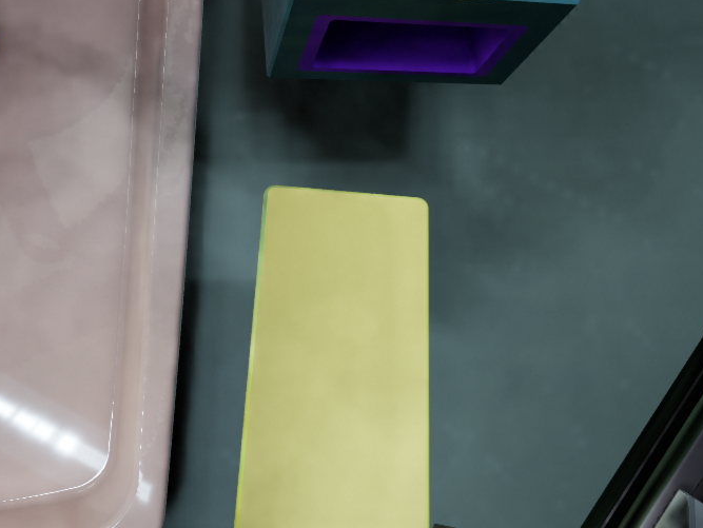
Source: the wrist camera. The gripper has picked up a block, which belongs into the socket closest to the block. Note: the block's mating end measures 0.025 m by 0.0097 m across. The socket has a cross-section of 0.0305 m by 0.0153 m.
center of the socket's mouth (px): (409, 48)
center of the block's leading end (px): (344, 203)
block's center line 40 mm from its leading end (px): (332, 471)
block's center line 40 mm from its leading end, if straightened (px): (369, 470)
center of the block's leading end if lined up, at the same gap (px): (428, 196)
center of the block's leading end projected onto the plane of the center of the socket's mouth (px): (330, 53)
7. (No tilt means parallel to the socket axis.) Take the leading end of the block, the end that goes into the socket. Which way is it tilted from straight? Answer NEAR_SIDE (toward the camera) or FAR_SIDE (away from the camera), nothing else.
FAR_SIDE
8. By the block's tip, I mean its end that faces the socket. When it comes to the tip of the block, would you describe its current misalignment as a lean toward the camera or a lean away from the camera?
Away
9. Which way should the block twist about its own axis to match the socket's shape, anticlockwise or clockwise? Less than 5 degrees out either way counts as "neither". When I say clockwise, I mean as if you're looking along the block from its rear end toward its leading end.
clockwise
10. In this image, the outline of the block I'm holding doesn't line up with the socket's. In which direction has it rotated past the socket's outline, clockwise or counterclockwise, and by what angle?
Counterclockwise, 7°.
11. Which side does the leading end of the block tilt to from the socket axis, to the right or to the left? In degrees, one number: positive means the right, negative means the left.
7
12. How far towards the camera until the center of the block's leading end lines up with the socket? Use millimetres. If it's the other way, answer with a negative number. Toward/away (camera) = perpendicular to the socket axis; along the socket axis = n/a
-1.7
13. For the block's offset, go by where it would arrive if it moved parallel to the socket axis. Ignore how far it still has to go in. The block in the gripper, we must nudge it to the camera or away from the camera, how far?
Away from the camera, 1.7 mm.
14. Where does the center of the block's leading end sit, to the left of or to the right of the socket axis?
left
